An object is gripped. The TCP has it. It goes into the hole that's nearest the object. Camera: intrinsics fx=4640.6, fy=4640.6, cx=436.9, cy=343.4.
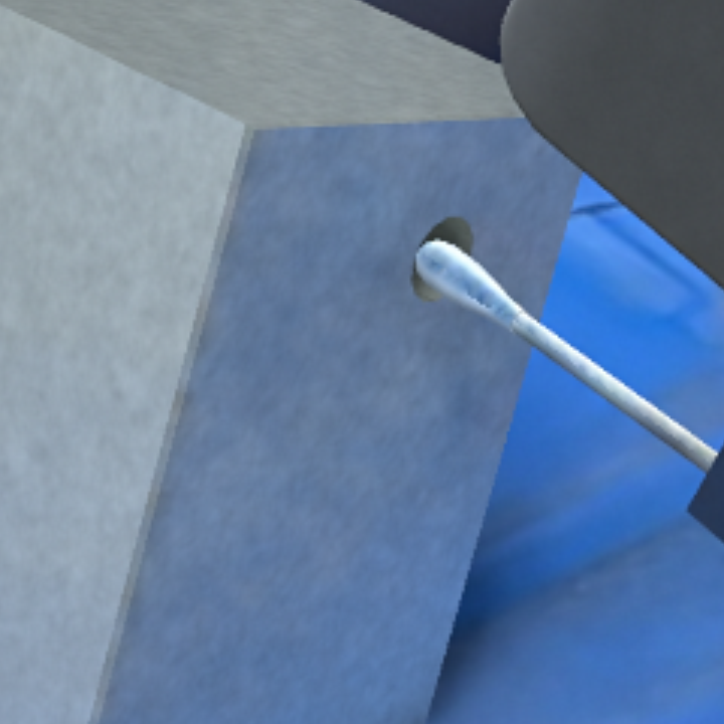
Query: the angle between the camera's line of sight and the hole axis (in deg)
56°
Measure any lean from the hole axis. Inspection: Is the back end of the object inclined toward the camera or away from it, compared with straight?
The back end is inclined 8° toward the camera.
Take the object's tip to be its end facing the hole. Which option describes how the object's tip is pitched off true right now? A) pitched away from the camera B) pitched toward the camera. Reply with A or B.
A
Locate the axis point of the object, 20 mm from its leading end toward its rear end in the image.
(552, 346)
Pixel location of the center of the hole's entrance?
(442, 259)
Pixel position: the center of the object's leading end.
(424, 253)
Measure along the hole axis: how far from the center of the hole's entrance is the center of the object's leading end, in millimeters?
4.1 mm
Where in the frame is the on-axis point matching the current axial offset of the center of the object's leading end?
(473, 274)
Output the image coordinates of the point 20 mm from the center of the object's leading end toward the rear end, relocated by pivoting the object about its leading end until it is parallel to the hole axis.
(582, 331)
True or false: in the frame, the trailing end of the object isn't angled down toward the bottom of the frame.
False
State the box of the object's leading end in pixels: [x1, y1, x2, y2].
[407, 234, 440, 271]
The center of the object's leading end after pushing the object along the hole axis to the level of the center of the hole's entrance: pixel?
(392, 237)
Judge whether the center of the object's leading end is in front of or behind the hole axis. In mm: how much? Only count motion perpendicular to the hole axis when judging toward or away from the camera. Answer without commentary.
In front, 9.2 mm
